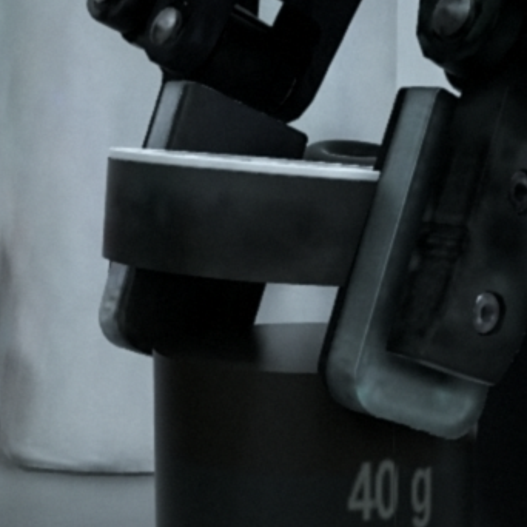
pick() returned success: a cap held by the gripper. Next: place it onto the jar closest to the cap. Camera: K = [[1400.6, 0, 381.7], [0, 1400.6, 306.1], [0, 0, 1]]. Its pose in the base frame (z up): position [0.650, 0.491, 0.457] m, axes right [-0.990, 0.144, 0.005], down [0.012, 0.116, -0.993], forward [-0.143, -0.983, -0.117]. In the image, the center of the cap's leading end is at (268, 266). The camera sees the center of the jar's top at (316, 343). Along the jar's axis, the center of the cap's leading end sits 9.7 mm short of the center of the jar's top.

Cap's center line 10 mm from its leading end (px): (274, 185)
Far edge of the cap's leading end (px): (271, 253)
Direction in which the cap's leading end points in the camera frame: [-0.08, 0.99, 0.11]
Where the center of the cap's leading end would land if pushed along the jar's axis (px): (269, 343)
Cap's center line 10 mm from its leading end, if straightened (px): (268, 185)

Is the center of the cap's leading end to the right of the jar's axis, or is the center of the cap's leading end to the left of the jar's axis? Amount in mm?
Left, 5.9 mm

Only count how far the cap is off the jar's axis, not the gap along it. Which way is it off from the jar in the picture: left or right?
Left

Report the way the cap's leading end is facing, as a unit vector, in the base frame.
[0.08, -0.01, -1.00]

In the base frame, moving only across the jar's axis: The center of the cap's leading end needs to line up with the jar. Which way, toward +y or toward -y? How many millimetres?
+y, 0.1 mm

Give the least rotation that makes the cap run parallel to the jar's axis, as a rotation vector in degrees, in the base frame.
[0, 4, 0]

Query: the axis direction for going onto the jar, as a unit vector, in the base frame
[0.00, 0.00, -1.00]

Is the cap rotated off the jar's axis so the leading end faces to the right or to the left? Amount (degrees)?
Left, 4°

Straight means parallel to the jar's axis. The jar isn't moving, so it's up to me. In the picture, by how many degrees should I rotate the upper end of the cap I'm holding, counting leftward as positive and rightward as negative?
4°

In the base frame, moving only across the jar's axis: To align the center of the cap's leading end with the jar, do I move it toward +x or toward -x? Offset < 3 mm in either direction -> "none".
-x
